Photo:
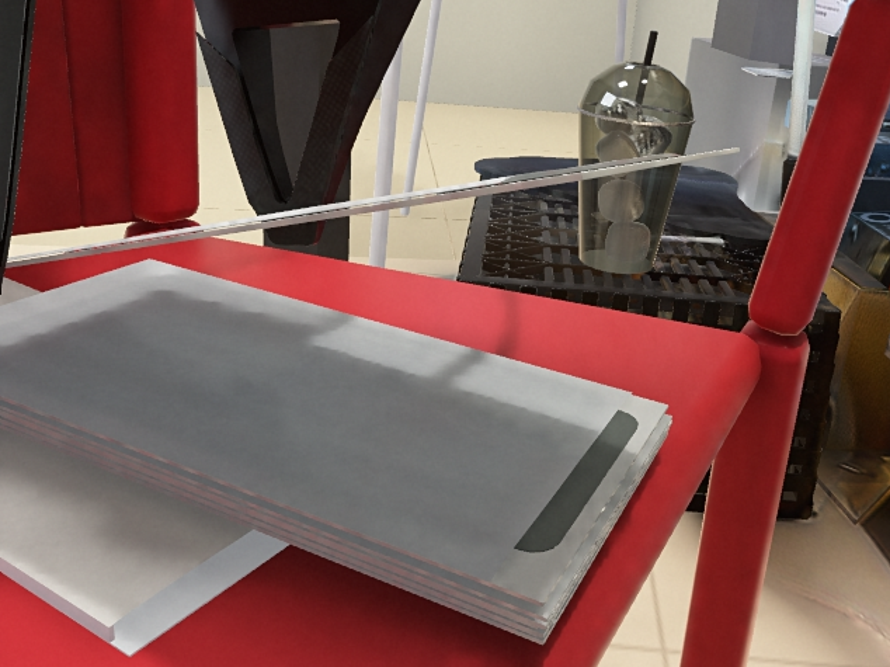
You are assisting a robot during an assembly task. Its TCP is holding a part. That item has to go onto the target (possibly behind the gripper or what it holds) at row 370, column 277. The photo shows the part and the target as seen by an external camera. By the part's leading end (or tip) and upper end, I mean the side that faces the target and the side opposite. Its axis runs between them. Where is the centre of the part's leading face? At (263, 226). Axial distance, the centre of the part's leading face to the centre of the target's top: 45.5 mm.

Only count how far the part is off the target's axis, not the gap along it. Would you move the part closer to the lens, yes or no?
No
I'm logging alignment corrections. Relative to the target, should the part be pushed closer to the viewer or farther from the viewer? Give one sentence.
It should be pushed farther from the viewer.
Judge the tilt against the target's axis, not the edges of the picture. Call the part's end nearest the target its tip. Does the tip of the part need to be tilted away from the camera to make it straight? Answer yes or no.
yes
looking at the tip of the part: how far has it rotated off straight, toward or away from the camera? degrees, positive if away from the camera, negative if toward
-17°
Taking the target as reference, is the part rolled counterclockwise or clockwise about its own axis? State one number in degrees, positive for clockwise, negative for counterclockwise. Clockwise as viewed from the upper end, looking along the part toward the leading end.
2
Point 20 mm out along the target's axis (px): (277, 296)
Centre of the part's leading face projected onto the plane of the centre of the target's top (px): (265, 423)
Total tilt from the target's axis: 19 deg
